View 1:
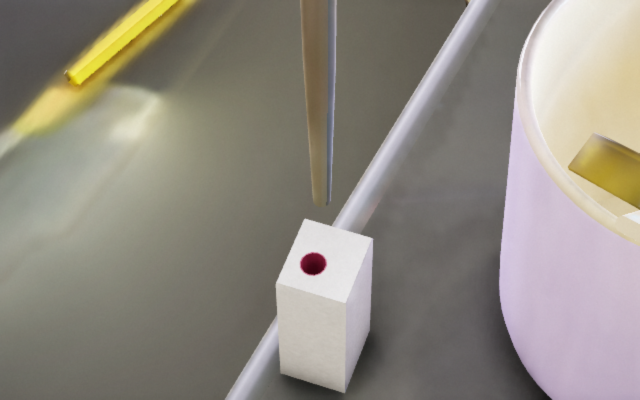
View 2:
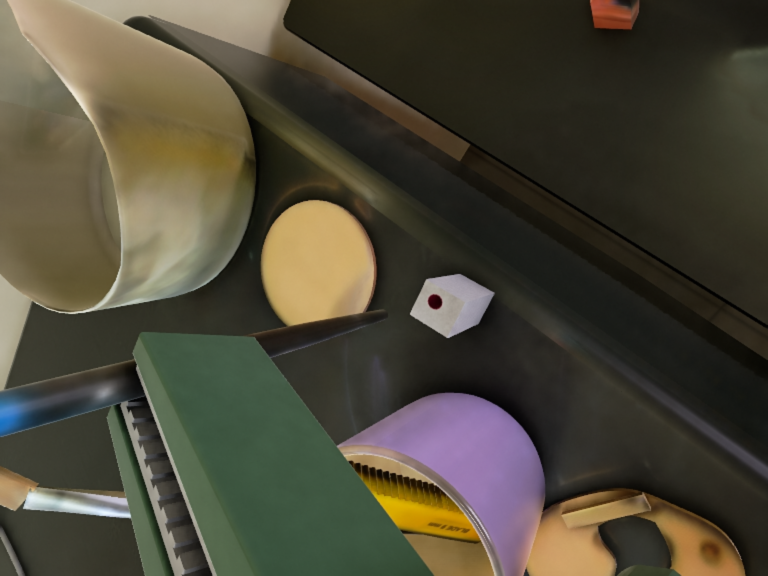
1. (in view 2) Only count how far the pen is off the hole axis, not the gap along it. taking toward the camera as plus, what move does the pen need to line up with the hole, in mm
+6 mm

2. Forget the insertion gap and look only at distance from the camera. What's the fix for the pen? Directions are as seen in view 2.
Move it toward the camera.

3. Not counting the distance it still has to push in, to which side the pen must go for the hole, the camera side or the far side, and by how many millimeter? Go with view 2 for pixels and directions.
To the camera side, 6 mm.
